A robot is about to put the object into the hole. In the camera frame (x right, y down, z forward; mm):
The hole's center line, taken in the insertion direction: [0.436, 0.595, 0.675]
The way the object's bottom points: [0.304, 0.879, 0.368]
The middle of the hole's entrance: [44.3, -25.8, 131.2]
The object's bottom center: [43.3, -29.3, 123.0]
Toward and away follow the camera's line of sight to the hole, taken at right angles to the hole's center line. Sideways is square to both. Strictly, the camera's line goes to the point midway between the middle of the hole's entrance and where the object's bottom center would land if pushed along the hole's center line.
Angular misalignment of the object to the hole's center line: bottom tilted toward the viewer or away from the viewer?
toward

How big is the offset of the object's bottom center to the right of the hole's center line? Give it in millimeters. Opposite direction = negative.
3.0

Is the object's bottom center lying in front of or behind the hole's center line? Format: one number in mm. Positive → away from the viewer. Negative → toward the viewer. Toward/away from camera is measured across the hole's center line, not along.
-2.6
